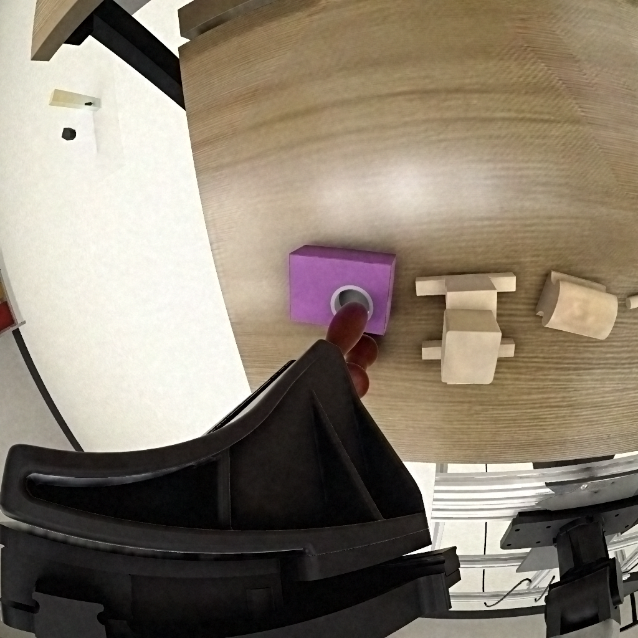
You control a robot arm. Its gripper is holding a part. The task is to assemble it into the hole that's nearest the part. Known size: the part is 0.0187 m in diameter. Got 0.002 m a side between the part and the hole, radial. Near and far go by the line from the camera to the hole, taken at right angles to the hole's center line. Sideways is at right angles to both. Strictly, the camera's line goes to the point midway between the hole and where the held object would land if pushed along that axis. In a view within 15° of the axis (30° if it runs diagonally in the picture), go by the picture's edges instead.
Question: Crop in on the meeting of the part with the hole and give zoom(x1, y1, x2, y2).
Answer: zoom(300, 270, 400, 370)
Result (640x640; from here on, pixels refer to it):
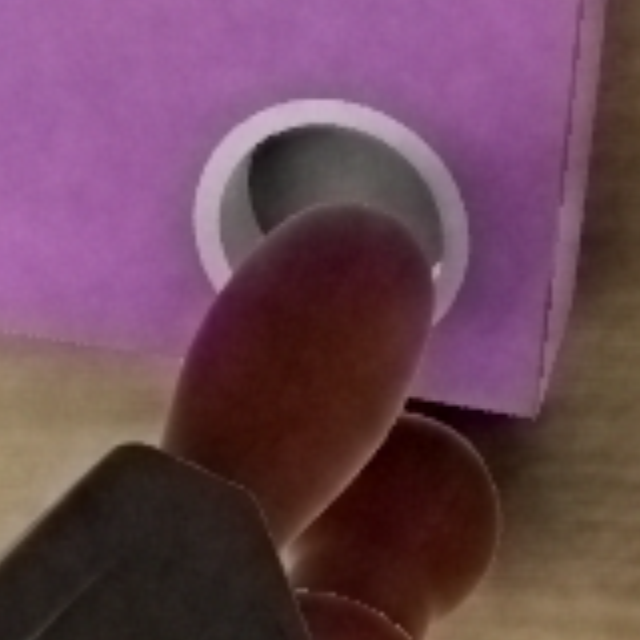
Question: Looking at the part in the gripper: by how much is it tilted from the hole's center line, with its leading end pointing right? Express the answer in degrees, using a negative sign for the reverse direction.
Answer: 0
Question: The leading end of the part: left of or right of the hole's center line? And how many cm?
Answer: right, 0.40 cm
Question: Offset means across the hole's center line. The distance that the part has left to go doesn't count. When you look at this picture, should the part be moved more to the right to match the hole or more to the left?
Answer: left
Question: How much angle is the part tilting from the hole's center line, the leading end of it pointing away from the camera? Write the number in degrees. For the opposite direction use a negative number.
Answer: 0
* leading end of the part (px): (350, 279)
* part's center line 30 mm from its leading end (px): (268, 424)
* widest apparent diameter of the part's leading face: 178 px
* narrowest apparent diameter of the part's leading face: 157 px
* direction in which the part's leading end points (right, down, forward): [0.32, -0.41, 0.85]
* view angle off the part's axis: 27°
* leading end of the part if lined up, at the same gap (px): (308, 266)
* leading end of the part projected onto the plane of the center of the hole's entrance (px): (369, 245)
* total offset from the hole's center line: 0.42 cm
